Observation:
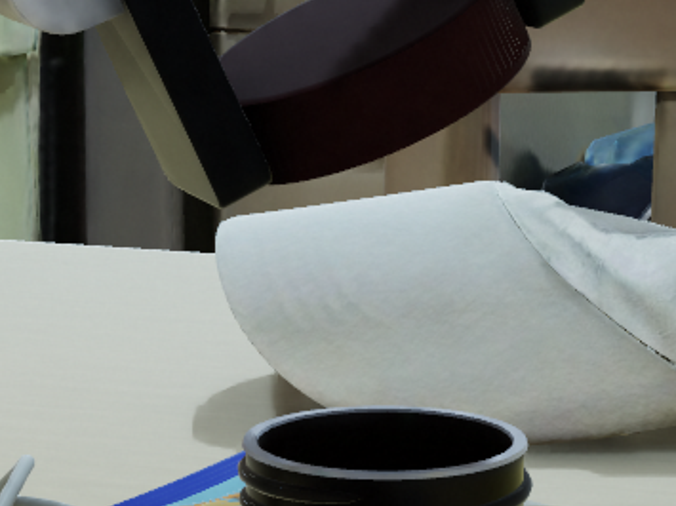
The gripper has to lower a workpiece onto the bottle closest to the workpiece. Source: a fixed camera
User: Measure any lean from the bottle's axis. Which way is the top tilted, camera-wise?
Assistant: Toward the camera.
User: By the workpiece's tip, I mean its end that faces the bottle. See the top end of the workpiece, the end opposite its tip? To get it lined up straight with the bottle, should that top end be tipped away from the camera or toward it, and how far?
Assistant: Away from the camera, 12 degrees.
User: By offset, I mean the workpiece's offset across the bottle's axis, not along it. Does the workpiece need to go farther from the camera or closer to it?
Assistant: Closer to the camera, by 12.3 mm.
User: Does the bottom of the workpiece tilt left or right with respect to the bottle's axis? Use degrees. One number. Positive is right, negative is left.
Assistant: +22
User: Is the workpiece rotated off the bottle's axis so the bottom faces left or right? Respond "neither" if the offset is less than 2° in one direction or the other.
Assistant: Right
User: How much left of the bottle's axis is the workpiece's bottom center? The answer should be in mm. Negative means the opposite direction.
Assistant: +1.0
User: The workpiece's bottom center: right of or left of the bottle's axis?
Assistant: Left
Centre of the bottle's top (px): (384, 438)
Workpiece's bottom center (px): (377, 104)
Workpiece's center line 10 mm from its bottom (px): (346, 33)
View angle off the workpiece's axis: 73°
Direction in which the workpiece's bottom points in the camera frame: [0.40, 0.85, 0.34]
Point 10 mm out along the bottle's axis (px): (384, 359)
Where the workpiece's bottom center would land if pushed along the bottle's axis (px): (377, 415)
